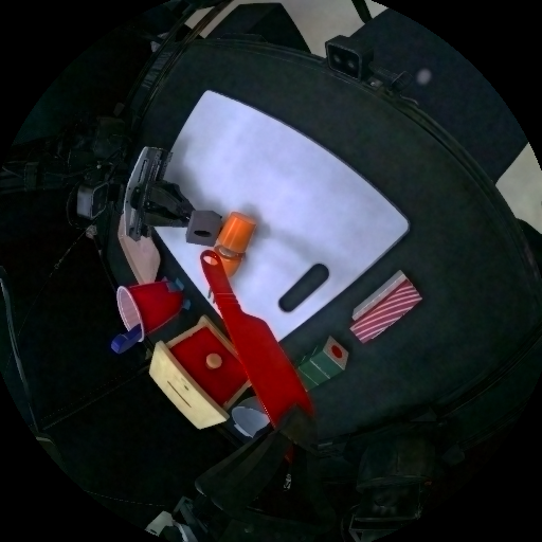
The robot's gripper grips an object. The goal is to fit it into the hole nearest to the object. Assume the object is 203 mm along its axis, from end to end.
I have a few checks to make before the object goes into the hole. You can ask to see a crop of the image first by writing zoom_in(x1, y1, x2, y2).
zoom_in(150, 210, 270, 330)
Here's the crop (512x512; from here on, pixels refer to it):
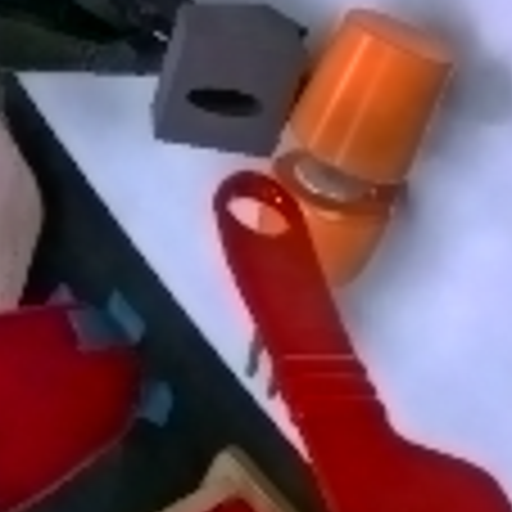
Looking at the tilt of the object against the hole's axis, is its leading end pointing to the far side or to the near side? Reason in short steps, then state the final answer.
Leading end at [243, 178]
50 mm back along its center line: [306, 321]
If it were straight, that would be at [279, 309]
The difference has a component of 20.4 px to the far side
At about 3.48 px/mm, that's 20.4 / 3.48 = 5.9 mm
Its rear end leans asin(5.9 / 50) = 7° that way, so its leading end points to the near side
Answer: near side
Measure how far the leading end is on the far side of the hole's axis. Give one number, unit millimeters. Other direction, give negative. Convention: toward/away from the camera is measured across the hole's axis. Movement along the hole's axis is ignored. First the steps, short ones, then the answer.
Leading end at [243, 178], hole at [225, 102]
Gap along the axis ≈ 47.6 mm
Pushed straight in, it lands at [221, 92]
Its miss has a component of 10.7 px to the near side
Scale that way ≈ 2.94 px/mm
Offset = 10.7 / 2.94 = 3.6 mm
Answer: -3.6
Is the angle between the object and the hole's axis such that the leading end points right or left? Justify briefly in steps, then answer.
Leading end at [243, 178]
50 mm back along its center line: [306, 321]
If it were straight, that would be at [279, 309]
The difference has a component of 22.9 px right
At about 4.78 px/mm, that's 22.9 / 4.78 = 4.8 mm
Its rear end leans asin(4.8 / 50) = 6° that way, so its leading end points left
Answer: left
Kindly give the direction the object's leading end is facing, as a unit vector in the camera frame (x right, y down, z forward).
[-0.48, -0.67, 0.57]
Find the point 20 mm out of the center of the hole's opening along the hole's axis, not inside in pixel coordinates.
[234, 135]
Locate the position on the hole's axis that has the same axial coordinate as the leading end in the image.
[248, 189]
